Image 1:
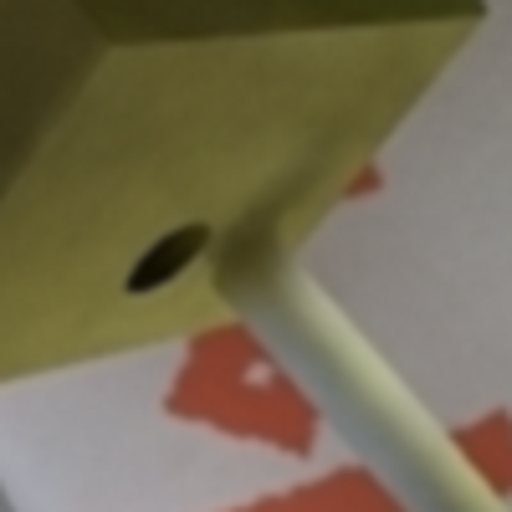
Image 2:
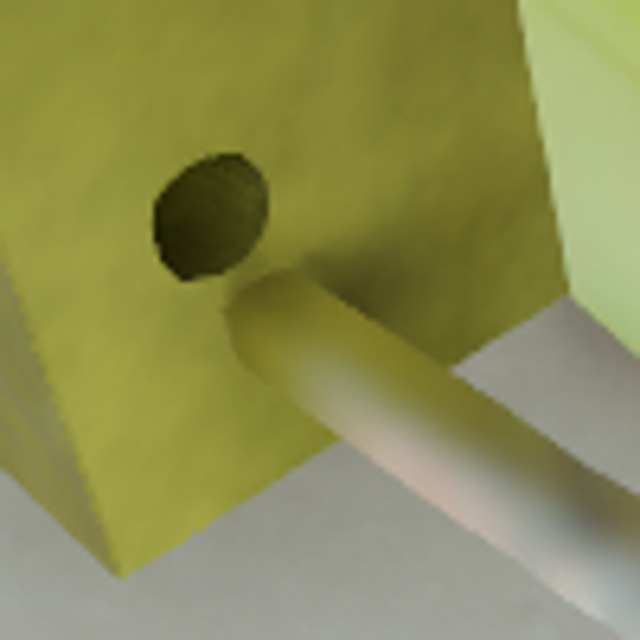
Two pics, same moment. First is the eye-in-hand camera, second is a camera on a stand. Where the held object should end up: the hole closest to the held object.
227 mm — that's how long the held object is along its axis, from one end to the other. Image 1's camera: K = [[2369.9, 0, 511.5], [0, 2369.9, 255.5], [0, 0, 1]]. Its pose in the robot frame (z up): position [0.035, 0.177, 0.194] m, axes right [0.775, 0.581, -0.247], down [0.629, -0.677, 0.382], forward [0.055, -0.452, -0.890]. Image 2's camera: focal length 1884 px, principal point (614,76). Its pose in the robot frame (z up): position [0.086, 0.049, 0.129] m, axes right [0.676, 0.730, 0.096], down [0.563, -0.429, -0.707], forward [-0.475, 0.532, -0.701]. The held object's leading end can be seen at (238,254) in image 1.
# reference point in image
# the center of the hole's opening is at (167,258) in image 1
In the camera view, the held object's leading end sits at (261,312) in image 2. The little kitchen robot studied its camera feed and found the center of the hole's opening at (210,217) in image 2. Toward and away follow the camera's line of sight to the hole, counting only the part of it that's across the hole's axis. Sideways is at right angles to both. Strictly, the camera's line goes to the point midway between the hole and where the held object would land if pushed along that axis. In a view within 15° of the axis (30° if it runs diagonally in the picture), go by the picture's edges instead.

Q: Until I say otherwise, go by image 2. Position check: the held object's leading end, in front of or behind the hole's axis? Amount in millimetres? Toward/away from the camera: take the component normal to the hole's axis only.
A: 6 mm behind
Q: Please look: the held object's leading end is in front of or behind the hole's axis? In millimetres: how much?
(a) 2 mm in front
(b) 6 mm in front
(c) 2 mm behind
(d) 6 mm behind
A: d
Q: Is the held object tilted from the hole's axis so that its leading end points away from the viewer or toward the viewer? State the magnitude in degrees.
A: 0 degrees
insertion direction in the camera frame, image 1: [-0.64, -0.72, 0.26]
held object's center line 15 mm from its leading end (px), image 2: (418,421)
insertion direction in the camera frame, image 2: [-0.67, -0.28, 0.69]
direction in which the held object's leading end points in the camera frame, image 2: [-0.67, -0.29, 0.69]
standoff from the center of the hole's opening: 1 mm
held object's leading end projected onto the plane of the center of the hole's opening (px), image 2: (248,304)
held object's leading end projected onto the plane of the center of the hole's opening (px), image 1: (226,240)
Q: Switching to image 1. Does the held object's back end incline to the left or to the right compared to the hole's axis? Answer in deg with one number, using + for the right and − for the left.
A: 0
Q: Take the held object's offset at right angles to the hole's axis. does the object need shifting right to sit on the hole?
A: no
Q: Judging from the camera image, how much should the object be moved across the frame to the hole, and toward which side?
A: 4 mm toward the left
